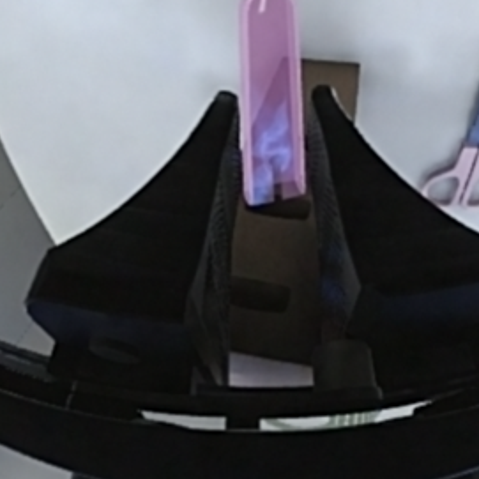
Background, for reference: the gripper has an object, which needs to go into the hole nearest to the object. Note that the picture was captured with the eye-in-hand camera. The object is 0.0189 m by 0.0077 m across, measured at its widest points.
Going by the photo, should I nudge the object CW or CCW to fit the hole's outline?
Nudge it 28° CW.

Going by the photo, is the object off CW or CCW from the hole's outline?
It's off 28° CCW.

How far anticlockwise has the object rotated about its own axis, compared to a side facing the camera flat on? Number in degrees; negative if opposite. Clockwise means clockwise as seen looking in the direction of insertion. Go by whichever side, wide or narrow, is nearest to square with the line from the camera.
+14

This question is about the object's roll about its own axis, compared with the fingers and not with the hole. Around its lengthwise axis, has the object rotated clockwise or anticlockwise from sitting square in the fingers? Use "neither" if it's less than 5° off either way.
Anticlockwise

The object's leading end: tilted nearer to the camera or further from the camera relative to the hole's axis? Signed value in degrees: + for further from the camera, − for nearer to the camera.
-1

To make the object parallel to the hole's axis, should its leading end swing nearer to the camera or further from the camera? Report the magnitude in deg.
Further, 1°

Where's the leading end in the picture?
[274, 192]

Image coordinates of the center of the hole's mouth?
[277, 206]

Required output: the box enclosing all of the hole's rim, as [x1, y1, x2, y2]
[244, 192, 311, 219]

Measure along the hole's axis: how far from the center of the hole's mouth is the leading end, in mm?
5.0 mm

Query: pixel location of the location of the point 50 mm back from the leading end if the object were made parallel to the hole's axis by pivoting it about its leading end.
[270, 55]

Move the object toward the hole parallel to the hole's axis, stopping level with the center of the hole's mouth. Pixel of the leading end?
[275, 202]
